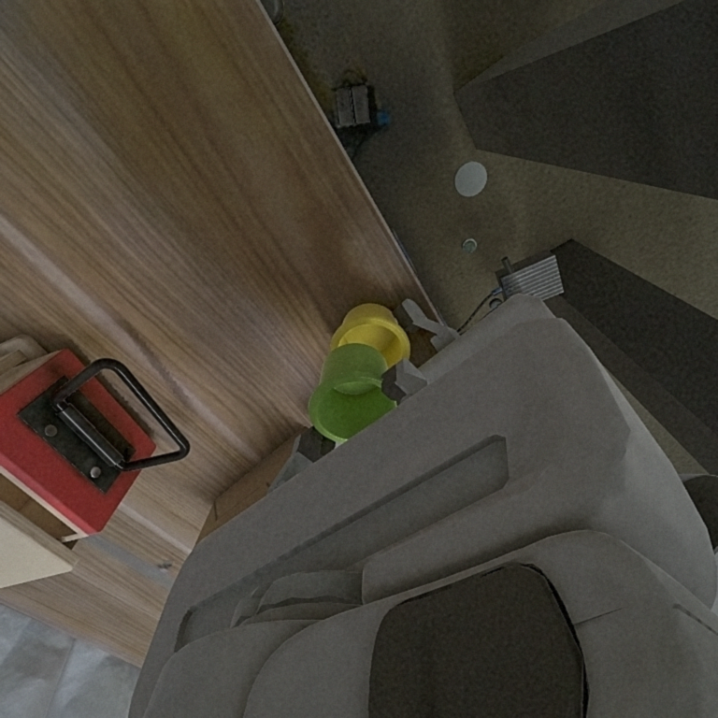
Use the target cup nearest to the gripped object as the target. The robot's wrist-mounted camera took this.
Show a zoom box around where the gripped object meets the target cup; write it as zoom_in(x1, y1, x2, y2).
zoom_in(240, 270, 420, 450)
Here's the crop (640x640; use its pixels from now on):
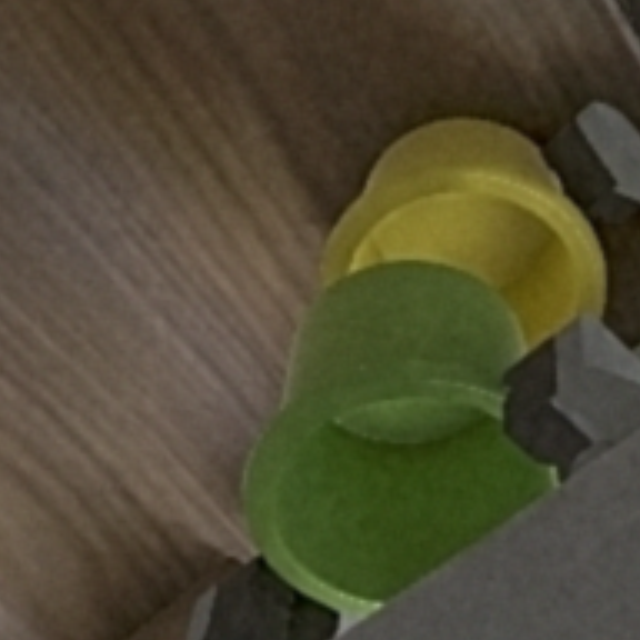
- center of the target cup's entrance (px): (462, 296)
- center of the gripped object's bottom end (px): (408, 355)
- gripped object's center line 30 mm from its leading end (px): (413, 475)
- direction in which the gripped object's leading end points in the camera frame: [-0.03, -0.58, 0.81]
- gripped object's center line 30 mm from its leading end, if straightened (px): (401, 465)
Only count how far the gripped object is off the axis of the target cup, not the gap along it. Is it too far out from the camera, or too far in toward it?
Too far in toward the camera, 5.5 mm.
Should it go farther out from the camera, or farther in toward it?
Farther out from the camera, 5.5 mm.
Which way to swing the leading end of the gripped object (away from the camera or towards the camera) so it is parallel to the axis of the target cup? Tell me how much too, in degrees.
away, 3°
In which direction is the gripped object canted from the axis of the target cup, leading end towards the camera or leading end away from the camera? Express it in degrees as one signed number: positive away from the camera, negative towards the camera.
-3
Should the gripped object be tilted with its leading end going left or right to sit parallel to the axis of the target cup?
right
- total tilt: 5°
